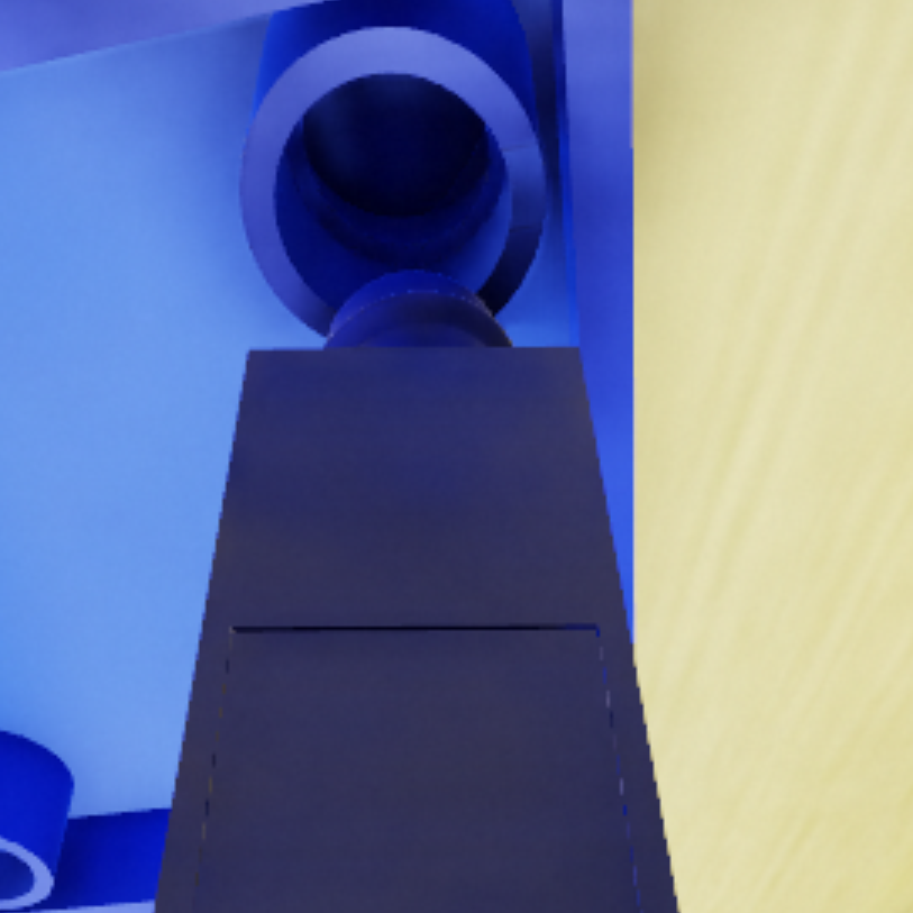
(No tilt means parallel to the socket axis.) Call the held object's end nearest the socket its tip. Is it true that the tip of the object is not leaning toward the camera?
Yes
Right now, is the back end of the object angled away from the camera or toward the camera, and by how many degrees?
Toward the camera, 3 degrees
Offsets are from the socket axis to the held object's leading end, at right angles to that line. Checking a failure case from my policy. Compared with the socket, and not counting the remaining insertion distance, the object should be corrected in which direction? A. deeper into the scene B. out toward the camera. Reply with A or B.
B
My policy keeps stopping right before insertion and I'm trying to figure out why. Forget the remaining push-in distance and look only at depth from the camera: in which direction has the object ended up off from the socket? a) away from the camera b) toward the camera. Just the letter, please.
a
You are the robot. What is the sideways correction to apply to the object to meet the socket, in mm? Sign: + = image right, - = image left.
-2.5 mm
